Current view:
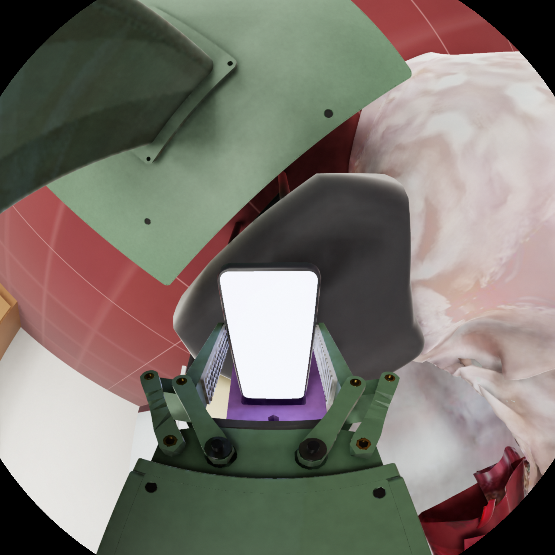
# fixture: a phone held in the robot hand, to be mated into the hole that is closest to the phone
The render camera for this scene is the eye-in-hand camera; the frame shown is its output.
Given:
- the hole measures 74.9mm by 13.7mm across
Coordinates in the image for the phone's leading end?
(273, 396)

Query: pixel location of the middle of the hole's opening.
(273, 400)

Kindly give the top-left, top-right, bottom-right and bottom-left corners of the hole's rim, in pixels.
(241, 393), (305, 394), (306, 404), (240, 404)

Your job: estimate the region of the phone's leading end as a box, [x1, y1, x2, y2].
[246, 393, 300, 399]

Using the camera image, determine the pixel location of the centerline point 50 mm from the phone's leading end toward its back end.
(272, 371)

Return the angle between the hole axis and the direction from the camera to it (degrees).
21.1°

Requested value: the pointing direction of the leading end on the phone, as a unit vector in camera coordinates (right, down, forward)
[0.01, 0.86, 0.50]

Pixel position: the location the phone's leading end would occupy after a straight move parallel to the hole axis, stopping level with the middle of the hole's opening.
(273, 400)

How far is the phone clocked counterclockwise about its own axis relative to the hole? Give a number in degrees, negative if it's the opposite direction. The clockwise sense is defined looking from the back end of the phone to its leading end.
-0.3

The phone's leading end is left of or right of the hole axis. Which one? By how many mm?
0 mm

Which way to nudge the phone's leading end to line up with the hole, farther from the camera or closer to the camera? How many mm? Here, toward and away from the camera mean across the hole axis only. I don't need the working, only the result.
0 mm

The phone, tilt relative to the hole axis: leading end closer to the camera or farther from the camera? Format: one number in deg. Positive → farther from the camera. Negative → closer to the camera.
-7.9

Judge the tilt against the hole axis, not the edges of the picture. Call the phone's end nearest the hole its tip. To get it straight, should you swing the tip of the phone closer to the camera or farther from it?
farther
